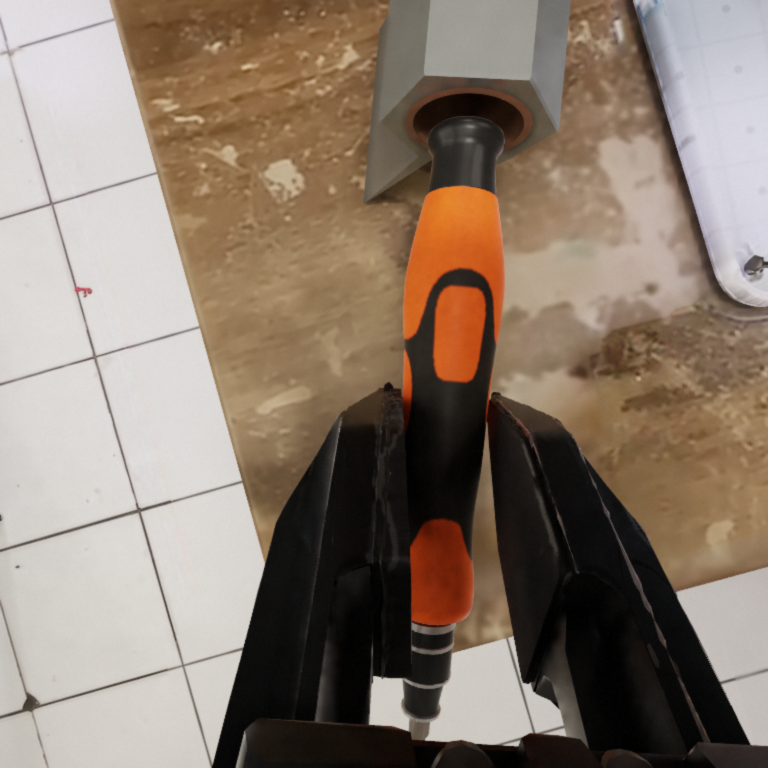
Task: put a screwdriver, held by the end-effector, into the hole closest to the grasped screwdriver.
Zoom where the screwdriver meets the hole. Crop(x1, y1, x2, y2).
crop(230, 20, 670, 460)
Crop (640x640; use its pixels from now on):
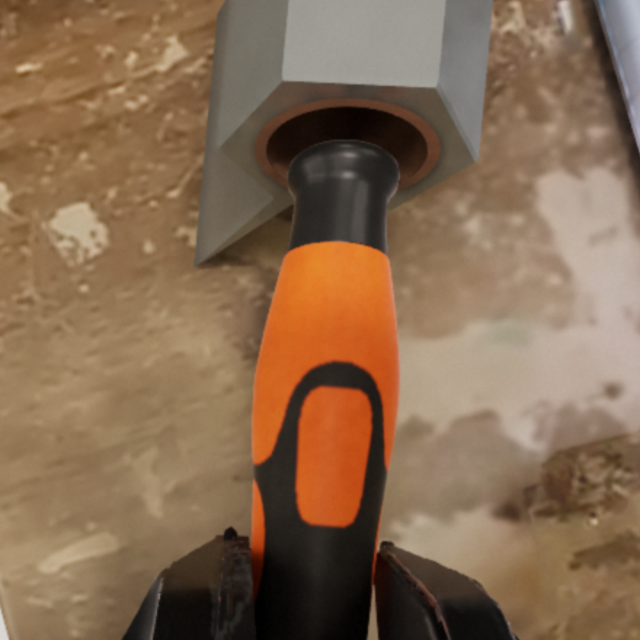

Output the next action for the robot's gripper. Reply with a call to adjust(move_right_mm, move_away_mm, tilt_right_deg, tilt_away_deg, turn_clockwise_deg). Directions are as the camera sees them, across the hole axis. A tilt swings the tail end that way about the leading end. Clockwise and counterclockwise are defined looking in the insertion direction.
adjust(0.1, 0.8, -1, -1, 0)

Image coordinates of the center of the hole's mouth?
(345, 155)

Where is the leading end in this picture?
(343, 161)

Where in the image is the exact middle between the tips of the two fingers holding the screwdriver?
(307, 551)

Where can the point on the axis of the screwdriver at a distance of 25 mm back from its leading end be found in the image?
(329, 339)

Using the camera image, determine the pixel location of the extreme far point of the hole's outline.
(341, 194)

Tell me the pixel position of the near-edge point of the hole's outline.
(349, 106)

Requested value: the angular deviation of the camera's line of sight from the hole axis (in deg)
61

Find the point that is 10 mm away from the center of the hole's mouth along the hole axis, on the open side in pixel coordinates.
(338, 225)

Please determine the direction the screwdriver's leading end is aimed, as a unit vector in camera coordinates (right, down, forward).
[0.08, -1.00, -0.01]

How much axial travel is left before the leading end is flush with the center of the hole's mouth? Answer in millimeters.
1 mm

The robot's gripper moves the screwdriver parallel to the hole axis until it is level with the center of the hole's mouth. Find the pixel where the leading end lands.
(344, 152)

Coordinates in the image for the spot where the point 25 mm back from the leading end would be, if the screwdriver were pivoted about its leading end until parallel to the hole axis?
(327, 338)
